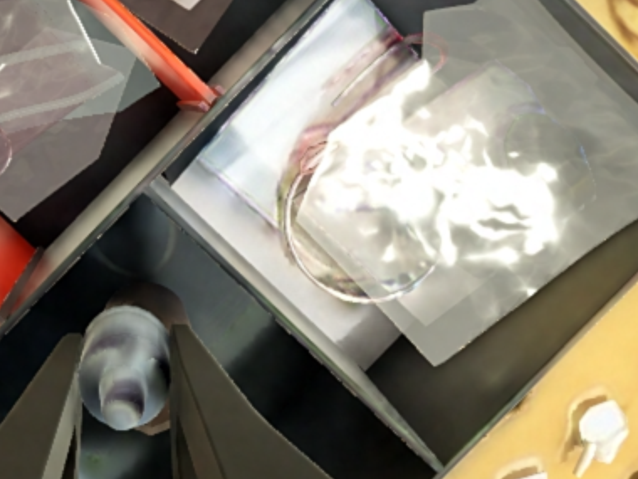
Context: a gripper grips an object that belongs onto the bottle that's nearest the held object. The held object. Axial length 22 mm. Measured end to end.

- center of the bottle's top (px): (151, 401)
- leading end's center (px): (127, 349)
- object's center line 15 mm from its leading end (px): (124, 390)
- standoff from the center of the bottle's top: 0.9 mm
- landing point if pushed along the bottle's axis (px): (127, 347)
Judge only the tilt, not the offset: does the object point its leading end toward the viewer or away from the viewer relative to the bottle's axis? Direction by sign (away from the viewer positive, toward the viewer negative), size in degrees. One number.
0
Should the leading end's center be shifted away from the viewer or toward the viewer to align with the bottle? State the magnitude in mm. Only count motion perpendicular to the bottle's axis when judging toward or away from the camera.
10.3 mm away
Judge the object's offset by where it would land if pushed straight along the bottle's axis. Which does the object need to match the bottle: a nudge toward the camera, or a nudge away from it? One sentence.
It needs a nudge away from the camera.
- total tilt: 1 degree
